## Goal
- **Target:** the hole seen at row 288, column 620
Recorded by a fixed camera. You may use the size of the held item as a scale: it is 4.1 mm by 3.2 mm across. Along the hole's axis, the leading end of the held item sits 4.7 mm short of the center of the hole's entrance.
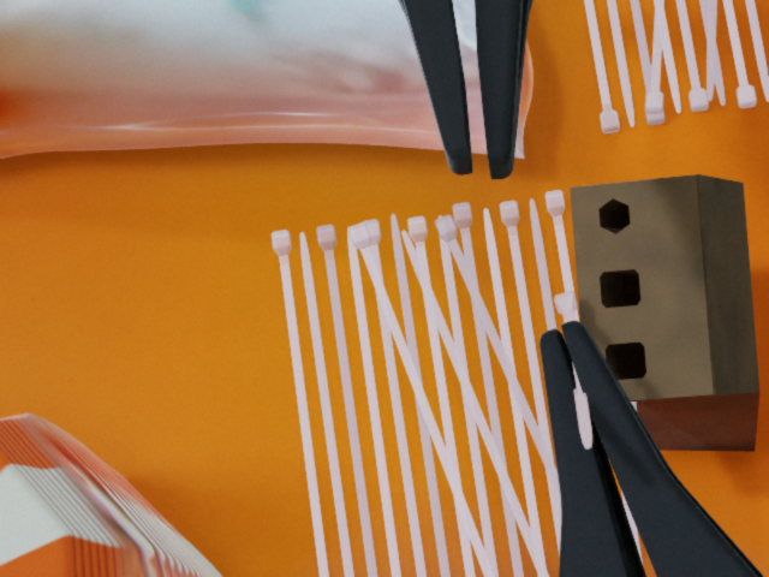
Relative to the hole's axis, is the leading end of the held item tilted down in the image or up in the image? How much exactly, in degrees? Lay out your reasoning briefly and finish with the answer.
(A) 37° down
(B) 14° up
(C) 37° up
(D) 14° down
Leading end at (565, 299)
50 mm back along its center line: (575, 366)
If it were straight, that would be at (481, 296)
The difference has a component of 65.3 px down in the image
At about 5.55 px/mm, that's 65.3 / 5.55 = 11.8 mm
Its rear end leans asin(11.8 / 50) = 14° that way, so its leading end points up in the image
=> B
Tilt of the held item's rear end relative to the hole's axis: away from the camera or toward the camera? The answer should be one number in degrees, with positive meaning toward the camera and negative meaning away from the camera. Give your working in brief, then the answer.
Leading end at (565, 299)
50 mm back along its center line: (575, 366)
If it were straight, that would be at (481, 296)
The difference has a component of 88.9 px toward the camera
At about 5.28 px/mm, that's 88.9 / 5.28 = 16.8 mm
Its rear end leans asin(16.8 / 50) = 20° that way, so its leading end points away from the camera
=> +20
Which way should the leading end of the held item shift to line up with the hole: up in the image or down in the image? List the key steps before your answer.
Leading end at (565, 299), hole at (620, 288)
Gap along the axis ≈ 4.7 mm
Pushed straight in, it lands at (572, 299)
Its miss has a component of 13.2 px down in the image
Scale that way ≈ 5.09 px/mm
Offset = 13.2 / 5.09 = 2.6 mm
=> up
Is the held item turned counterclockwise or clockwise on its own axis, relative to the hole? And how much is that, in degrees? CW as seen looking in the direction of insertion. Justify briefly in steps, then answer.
Across its leading end, its midline runs from (555, 302) to (575, 296)
Matched to the hole, that would run from (554, 300) to (575, 298)
So it's rolled about 10° counterclockwise
=> counterclockwise, 10°
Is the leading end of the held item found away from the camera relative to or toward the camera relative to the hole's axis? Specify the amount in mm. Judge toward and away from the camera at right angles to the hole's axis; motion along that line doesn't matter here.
away, 9.6 mm
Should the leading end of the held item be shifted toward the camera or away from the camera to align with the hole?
toward
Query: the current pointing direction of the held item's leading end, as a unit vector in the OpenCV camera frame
[0.02, -0.24, 0.97]
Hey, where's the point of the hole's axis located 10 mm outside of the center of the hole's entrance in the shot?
(605, 287)
